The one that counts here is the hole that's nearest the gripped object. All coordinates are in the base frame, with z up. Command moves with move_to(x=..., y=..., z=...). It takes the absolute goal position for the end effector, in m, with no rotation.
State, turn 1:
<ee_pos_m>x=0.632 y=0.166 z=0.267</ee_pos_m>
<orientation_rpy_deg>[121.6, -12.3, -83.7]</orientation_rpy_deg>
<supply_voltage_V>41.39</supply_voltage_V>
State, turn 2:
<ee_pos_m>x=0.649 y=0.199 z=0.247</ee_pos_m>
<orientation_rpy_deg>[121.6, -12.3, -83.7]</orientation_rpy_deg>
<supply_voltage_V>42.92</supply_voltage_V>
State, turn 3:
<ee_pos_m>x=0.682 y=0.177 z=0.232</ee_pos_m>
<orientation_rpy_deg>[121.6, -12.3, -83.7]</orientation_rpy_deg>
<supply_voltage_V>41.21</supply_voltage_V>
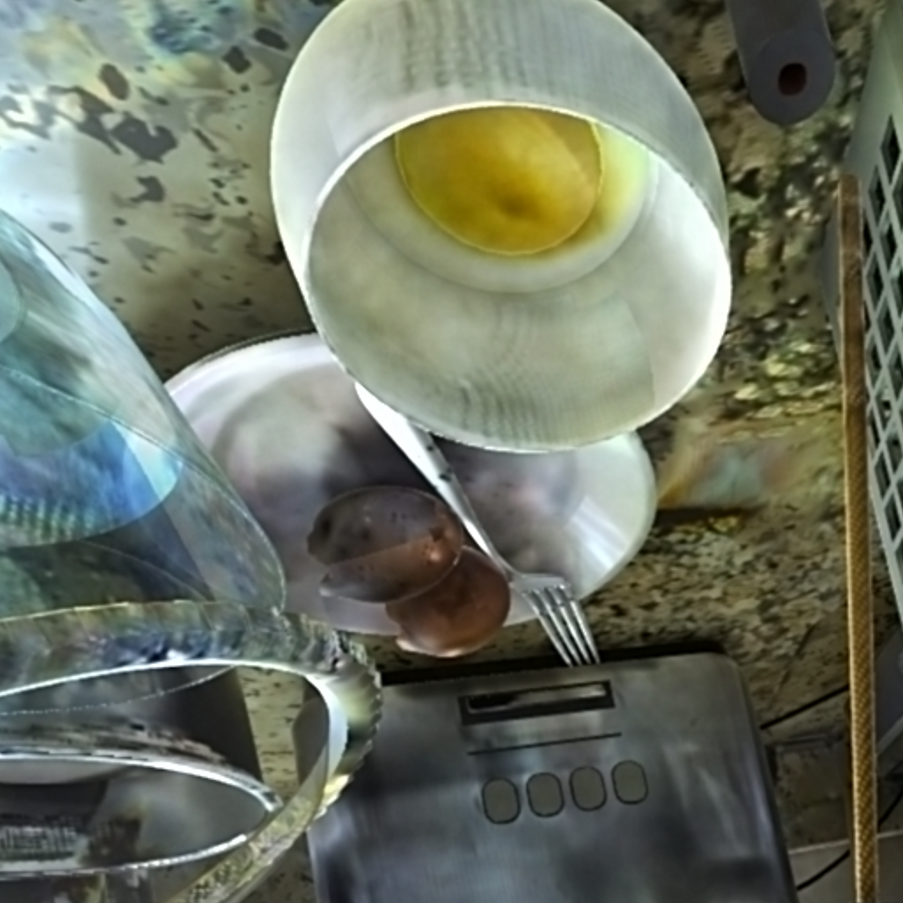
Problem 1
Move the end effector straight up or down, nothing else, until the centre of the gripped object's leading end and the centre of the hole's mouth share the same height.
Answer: move_to(x=0.682, y=0.177, z=0.211)
